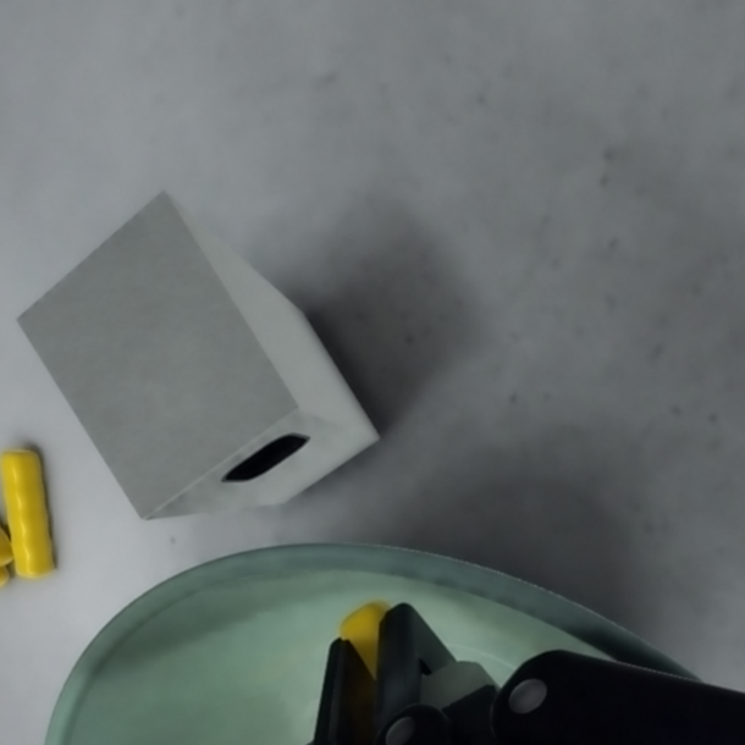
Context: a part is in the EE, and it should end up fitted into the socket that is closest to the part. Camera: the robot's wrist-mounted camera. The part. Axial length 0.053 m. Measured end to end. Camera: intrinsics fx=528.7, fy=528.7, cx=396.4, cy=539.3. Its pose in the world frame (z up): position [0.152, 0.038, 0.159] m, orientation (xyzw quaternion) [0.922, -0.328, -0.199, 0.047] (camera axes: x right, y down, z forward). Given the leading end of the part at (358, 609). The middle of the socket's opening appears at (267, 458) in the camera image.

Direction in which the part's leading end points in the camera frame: [-0.56, -0.82, 0.11]
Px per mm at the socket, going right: 4.7
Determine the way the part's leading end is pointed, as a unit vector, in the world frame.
[0.05, 0.99, -0.09]
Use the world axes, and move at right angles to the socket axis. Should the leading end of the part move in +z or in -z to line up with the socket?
+z
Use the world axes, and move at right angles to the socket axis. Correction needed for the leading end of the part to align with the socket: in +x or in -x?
+x
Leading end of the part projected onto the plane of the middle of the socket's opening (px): (267, 462)
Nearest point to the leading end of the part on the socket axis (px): (360, 608)
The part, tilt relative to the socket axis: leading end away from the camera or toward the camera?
Away
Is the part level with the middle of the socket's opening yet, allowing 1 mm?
No
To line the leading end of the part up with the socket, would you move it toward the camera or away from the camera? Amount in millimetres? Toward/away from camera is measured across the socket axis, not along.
2 mm toward
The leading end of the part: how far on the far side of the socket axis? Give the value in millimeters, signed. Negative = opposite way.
2
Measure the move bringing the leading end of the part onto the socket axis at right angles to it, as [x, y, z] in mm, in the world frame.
[1.6, -0.2, 1.7]
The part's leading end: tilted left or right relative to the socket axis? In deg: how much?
1° left
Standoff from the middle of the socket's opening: 38 mm
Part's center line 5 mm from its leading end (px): (370, 628)
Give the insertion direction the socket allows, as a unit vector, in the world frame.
[0.13, 0.99, 0.00]
